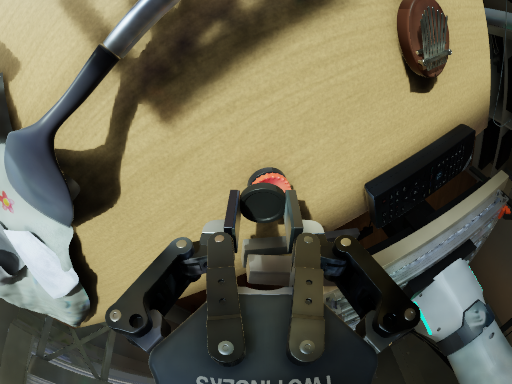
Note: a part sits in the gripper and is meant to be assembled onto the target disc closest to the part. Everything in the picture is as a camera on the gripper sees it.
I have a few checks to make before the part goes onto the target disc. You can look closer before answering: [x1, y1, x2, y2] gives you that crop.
[210, 130, 320, 240]
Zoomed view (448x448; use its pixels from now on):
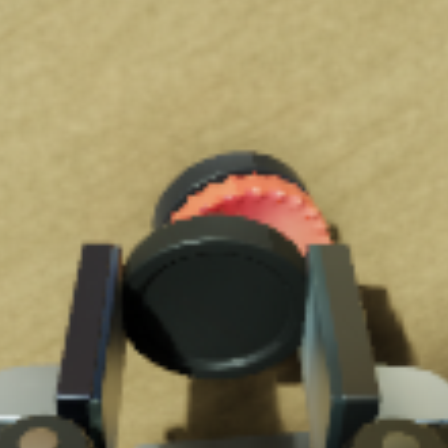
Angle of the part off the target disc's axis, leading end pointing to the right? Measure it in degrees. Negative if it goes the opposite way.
12
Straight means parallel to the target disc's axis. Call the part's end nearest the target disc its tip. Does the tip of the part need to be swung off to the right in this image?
No.
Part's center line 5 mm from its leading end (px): (216, 308)
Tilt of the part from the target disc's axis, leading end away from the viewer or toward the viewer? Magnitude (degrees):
1 deg toward
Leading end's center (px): (216, 287)
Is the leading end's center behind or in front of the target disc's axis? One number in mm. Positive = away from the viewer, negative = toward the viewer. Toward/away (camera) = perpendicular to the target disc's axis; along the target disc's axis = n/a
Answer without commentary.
-9.3
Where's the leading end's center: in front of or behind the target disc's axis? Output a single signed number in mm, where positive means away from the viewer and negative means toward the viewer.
-9.3
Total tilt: 12 deg
